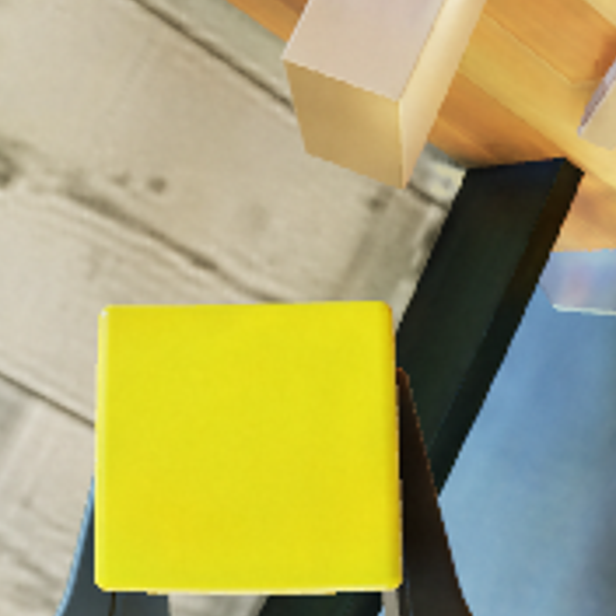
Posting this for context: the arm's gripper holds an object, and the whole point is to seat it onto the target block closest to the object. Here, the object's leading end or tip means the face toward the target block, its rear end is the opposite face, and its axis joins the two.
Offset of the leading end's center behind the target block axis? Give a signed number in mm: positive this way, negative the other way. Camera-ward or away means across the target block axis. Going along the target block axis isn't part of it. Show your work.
Leading end at (262, 345), target block at (348, 132)
Gap along the axis ≈ 28.4 mm
Pushed straight on, it lands at (356, 148)
Its miss has a component of 10.9 px away from the viewer
Scale that way ≈ 2.57 px/mm
Offset = 10.9 / 2.57 = 4.2 mm
Answer: 4.2

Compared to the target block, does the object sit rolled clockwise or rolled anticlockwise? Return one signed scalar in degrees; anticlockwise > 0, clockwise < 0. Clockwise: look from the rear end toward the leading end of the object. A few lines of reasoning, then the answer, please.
Across its leading end, its midline runs from (145, 346) to (381, 341)
Matched to the target block, that would run from (148, 347) to (381, 340)
So it's rolled about 5° clockwise
Answer: -5

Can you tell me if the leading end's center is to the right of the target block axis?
yes

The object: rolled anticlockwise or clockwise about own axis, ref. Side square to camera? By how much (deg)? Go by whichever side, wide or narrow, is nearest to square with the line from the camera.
4 deg anticlockwise

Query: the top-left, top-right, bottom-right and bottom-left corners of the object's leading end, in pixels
(95, 302), (393, 297), (373, 370), (178, 373)

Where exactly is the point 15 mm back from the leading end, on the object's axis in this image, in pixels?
(264, 466)

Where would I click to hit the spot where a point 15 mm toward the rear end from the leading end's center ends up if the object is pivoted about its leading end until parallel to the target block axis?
(209, 453)

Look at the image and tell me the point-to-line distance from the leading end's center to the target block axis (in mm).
4.6
